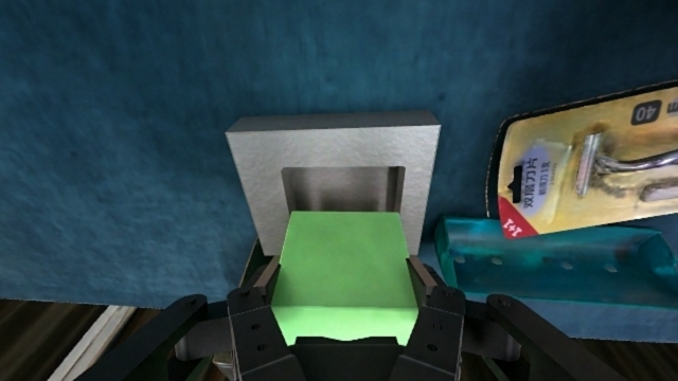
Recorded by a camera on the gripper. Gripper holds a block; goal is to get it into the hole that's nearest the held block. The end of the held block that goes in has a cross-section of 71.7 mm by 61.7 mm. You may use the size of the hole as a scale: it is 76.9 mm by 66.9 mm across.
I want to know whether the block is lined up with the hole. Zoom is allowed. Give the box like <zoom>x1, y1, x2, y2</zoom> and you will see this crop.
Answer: <zoom>170, 110, 430, 370</zoom>
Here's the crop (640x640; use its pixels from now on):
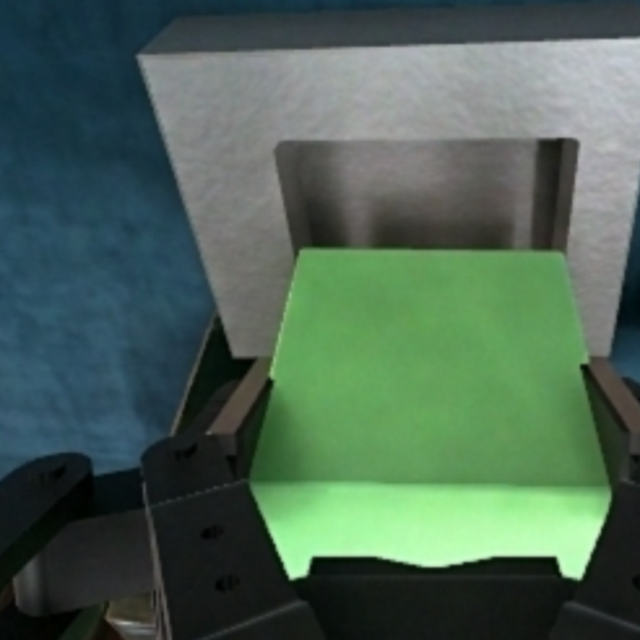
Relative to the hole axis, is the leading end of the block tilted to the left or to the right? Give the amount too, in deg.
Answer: 0.3° right
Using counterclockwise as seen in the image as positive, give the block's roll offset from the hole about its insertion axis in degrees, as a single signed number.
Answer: -2.0
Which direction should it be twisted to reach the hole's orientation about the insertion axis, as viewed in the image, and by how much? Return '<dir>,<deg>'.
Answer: counterclockwise,2.0
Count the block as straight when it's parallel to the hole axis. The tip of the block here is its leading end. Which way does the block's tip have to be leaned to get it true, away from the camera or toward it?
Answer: Away
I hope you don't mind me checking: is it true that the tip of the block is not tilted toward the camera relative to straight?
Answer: No
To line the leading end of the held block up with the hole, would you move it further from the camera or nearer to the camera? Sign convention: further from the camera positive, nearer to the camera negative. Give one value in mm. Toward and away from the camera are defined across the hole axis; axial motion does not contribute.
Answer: -26.7
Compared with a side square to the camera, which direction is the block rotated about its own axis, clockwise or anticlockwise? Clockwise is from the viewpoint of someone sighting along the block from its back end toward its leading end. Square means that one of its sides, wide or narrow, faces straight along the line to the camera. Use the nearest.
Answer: Anticlockwise
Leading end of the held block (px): (429, 323)
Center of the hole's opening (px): (427, 244)
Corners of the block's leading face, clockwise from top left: (297, 244), (563, 249), (540, 390), (322, 383)
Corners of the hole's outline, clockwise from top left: (268, 141), (580, 133), (559, 328), (308, 329)
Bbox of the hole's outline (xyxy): [268, 133, 580, 329]
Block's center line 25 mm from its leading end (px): (426, 395)
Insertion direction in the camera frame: [0.04, -0.57, 0.82]
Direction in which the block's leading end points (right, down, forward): [0.05, -0.60, 0.80]
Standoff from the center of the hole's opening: 3.8 mm
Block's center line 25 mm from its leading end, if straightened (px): (427, 393)
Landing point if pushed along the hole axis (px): (429, 314)
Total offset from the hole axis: 26.7 mm
